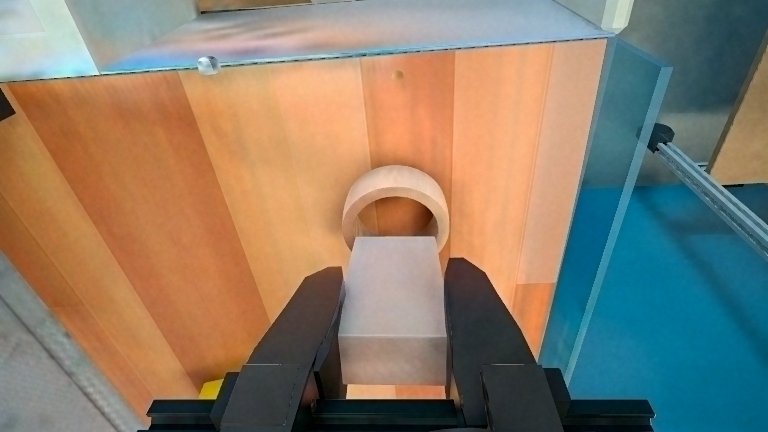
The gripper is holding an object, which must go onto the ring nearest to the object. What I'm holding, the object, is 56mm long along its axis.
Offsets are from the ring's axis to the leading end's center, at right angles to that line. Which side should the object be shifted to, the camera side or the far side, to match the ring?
The camera side, 10.6 mm.
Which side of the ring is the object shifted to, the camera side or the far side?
The far side, 10.6 mm.
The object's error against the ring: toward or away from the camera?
Away
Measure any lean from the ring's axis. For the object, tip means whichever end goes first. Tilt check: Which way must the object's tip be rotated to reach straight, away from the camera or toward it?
The tip must be rotated 15.6° toward the camera.
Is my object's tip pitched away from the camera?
Yes.
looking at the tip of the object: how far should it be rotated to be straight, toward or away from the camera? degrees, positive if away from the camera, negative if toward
-15.6°
